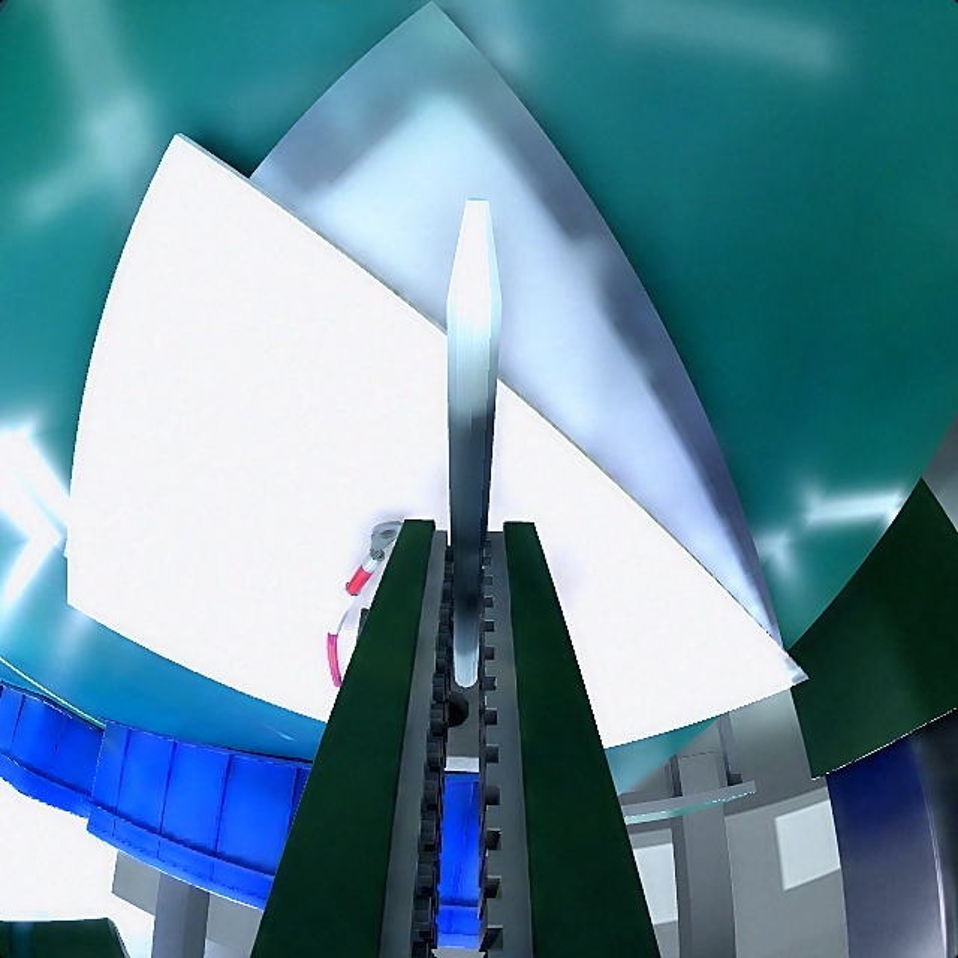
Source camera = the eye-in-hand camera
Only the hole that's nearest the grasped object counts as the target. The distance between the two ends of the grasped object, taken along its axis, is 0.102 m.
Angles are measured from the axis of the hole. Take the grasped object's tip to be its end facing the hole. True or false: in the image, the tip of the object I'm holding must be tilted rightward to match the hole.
False

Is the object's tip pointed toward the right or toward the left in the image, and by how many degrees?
Toward the right, 7°

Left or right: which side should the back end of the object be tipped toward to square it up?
Right

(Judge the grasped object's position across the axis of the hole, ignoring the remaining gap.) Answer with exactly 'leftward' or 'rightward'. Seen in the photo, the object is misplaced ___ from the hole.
rightward

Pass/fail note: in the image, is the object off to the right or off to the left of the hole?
Off to the right

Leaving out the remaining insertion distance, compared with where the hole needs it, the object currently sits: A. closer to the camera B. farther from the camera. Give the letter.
B
